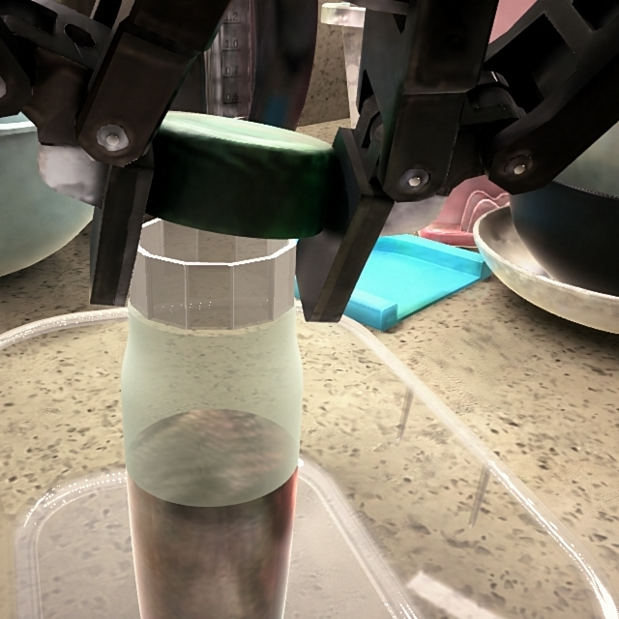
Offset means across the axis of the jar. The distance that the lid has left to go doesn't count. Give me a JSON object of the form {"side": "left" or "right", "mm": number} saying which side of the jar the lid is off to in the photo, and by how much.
{"side": "right", "mm": 3}
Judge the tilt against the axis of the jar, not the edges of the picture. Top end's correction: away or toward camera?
toward
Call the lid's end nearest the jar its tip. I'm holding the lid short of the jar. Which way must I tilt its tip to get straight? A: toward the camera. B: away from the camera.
B
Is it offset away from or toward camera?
Toward
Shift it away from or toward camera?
Away
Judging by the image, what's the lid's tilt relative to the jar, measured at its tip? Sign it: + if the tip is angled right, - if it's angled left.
-8°
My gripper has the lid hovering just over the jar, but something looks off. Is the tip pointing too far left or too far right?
Too far left.
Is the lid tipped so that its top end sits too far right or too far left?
right
